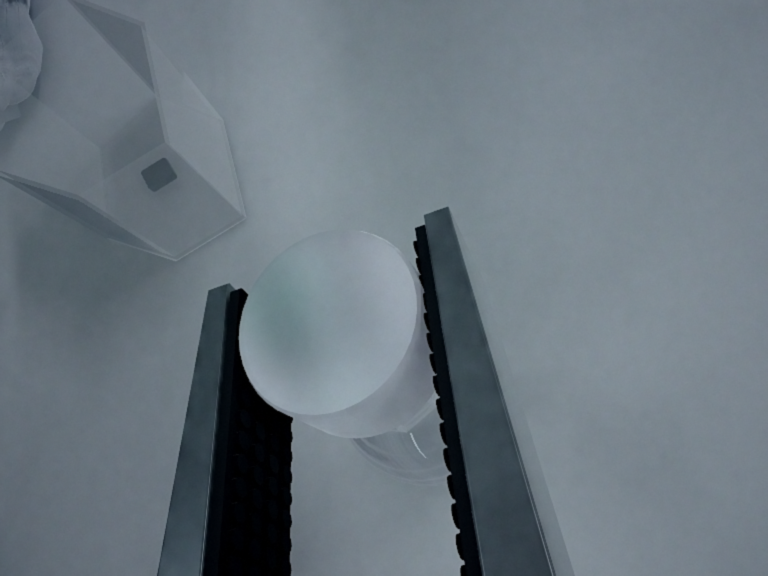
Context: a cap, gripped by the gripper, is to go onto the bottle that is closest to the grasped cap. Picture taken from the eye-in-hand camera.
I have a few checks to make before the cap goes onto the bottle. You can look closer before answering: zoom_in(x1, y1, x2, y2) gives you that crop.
zoom_in(290, 230, 580, 520)
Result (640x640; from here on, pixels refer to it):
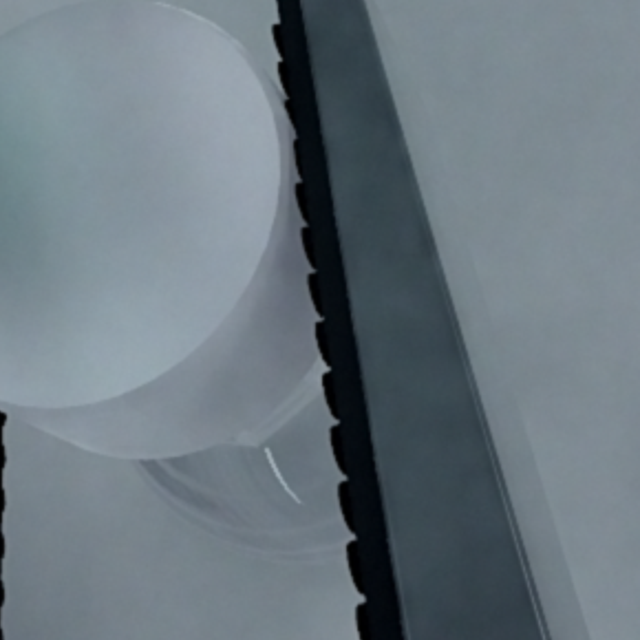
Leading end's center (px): (168, 266)
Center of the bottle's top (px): (200, 320)
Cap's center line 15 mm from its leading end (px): (94, 208)
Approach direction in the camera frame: [0.16, 0.25, 0.96]
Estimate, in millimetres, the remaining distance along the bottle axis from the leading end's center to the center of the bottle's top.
Unclear from nearly end-on: about 36 to 54 mm. A look from the side would help.
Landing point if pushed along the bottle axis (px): (239, 326)
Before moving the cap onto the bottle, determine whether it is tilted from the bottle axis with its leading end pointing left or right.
Right
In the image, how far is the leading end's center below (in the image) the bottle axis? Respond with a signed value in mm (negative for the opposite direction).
0.8
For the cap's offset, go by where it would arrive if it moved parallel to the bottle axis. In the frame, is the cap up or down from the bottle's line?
It's down from the line in the frame.
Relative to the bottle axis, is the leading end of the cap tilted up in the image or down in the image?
Down
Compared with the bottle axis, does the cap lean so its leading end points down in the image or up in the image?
Down
